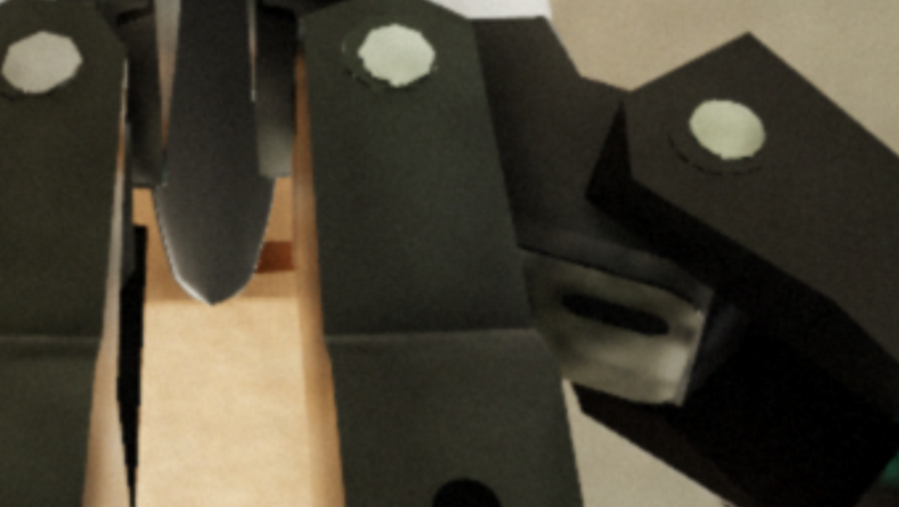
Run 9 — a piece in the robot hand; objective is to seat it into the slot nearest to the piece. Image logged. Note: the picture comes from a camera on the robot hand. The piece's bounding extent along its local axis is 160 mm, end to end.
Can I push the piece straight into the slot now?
No. Shift the piece 4.3 mm right and 8.0 mm farther from the camera. Then slide it straight in.
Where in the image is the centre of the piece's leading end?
x=212, y=296
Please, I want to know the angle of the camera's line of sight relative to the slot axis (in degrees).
46°
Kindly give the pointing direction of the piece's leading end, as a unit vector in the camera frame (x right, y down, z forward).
[0.02, 0.84, 0.55]
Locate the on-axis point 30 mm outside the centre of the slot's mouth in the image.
x=247, y=32
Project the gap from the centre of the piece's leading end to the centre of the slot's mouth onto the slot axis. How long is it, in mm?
2.2 mm
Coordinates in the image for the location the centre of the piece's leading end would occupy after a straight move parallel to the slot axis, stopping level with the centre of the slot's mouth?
x=213, y=312
